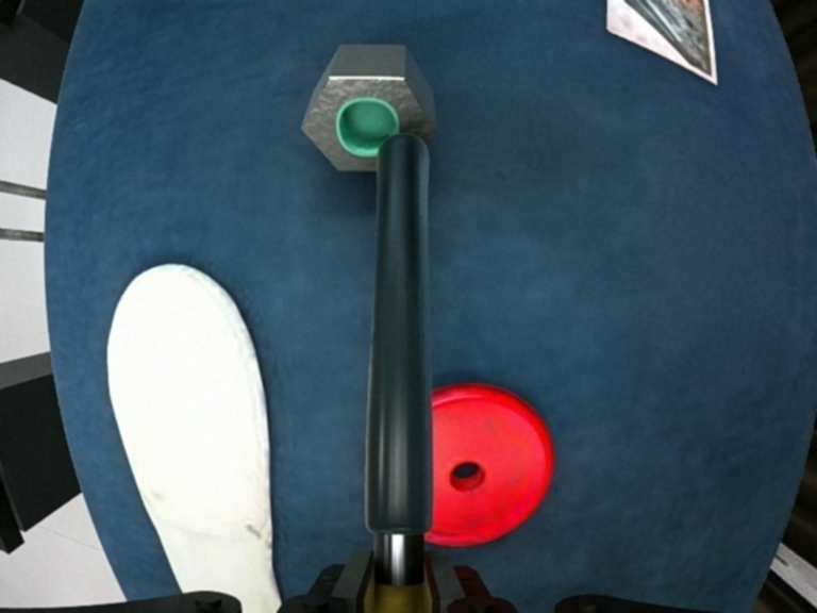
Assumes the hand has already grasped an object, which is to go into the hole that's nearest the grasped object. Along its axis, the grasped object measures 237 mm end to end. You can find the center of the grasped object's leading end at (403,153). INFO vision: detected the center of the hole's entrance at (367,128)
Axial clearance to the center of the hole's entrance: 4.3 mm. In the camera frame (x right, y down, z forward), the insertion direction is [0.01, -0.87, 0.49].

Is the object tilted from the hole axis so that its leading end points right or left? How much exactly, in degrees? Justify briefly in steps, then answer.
Leading end at (403,153)
50 mm back along its center line: (401,256)
If it were straight, that would be at (400,254)
The difference has a component of 1.1 px right
At about 3.15 px/mm, that's 1.1 / 3.15 = 0.3 mm
Its tail end leans asin(0.3 / 50) = 0° that way
Final answer: 0°
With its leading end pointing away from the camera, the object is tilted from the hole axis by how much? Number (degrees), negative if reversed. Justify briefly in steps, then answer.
Leading end at (403,153)
50 mm back along its center line: (401,256)
If it were straight, that would be at (400,254)
The difference has a component of 2.6 px away from the camera
At about 1.88 px/mm, that's 2.6 / 1.88 = 1.4 mm
Its tail end leans asin(1.4 / 50) = 2° that way, so its leading end points towards the camera
Final answer: -2
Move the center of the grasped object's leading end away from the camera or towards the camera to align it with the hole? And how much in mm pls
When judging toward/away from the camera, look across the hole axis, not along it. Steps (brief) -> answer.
Leading end at (403,153), hole at (367,128)
Gap along the axis ≈ 4.3 mm
Pushed straight in, it lands at (403,146)
Its miss has a component of 15.9 px away from the camera
Scale that way ≈ 1.98 px/mm
Offset = 15.9 / 1.98 = 8.0 mm
Final answer: towards, 8.0 mm
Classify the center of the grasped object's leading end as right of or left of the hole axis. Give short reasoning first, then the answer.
Leading end at (403,153), hole at (367,128)
Gap along the axis ≈ 4.3 mm
Pushed straight in, it lands at (403,146)
Its miss has a component of 36.9 px right
Scale that way ≈ 2.54 px/mm
Offset = 36.9 / 2.54 = 14.5 mm
Final answer: right
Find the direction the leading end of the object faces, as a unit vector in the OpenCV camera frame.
[0.00, -0.89, 0.46]
